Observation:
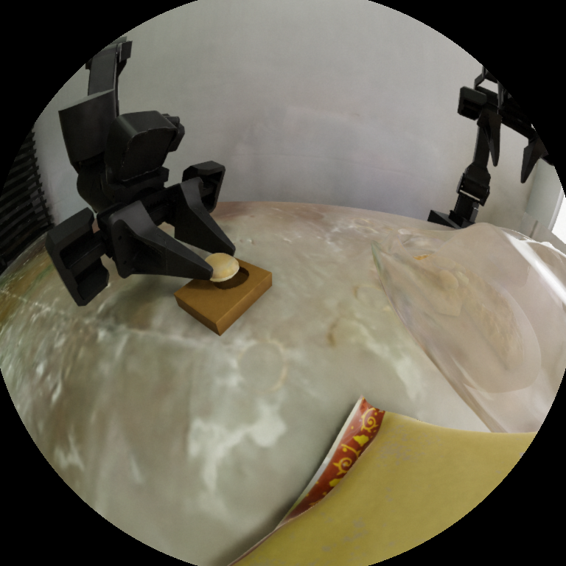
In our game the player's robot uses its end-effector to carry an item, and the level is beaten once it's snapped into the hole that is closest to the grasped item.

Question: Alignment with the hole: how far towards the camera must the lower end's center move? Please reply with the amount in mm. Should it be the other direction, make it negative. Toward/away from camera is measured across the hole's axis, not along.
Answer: 0
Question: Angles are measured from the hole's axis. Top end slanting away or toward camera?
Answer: toward
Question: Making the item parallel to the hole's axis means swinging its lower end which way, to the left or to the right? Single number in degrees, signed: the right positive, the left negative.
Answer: 6
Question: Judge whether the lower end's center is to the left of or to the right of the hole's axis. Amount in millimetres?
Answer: left, 6 mm
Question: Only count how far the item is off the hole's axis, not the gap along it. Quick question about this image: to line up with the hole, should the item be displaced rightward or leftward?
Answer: It should be displaced rightward.
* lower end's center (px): (220, 271)
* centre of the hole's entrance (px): (229, 275)
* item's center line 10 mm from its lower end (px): (220, 260)
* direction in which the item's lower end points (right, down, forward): [-0.17, 0.72, 0.67]
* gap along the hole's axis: 6 mm
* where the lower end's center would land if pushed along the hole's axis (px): (221, 277)
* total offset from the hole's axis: 6 mm
